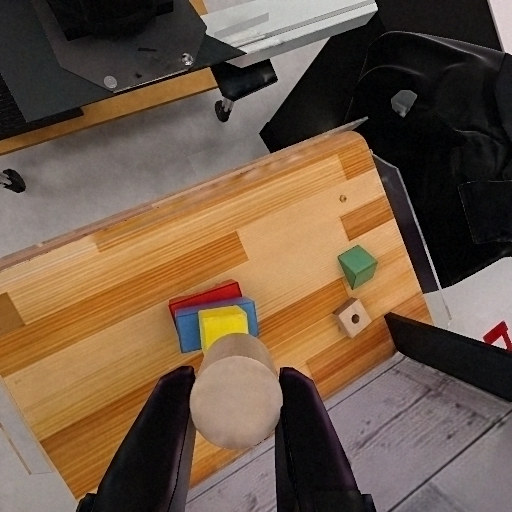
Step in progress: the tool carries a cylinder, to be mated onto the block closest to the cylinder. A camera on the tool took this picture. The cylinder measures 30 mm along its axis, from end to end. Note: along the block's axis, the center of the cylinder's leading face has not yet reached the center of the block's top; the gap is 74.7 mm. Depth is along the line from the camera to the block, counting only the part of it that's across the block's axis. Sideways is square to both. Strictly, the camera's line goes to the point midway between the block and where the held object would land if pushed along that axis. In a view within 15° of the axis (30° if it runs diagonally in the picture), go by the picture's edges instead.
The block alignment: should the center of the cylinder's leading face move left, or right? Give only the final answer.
right
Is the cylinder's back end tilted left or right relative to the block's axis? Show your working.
Leading end at (237, 367)
20 mm back along its center line: (236, 389)
If it were straight, that would be at (249, 389)
The difference has a component of 10.9 px left
At about 3.1 px/mm, that's 10.9 / 3.1 = 3.5 mm
Its back end leans asin(3.5 / 20) = 10° that way, so its leading end points right
Answer: left
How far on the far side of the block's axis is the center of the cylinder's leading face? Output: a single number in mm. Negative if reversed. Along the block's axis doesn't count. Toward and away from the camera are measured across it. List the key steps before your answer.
Leading end at (237, 367), block at (226, 337)
Gap along the axis ≈ 74.7 mm
Pushed straight on, it lands at (213, 323)
Its miss has a component of 18.6 px closer to the camera
Scale that way ≈ 1.49 px/mm
Offset = 18.6 / 1.49 = 12.5 mm
Answer: -12.5
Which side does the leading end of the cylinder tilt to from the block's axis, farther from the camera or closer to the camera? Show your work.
Leading end at (237, 367)
20 mm back along its center line: (236, 389)
If it were straight, that would be at (249, 389)
The difference has a component of 7.3 px closer to the camera
At about 2.8 px/mm, that's 7.3 / 2.8 = 2.6 mm
Its back end leans asin(2.6 / 20) = 7° that way, so its leading end points farther from the camera
Answer: farther
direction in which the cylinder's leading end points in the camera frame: [-0.05, 0.02, 1.00]
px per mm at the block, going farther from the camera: 1.5
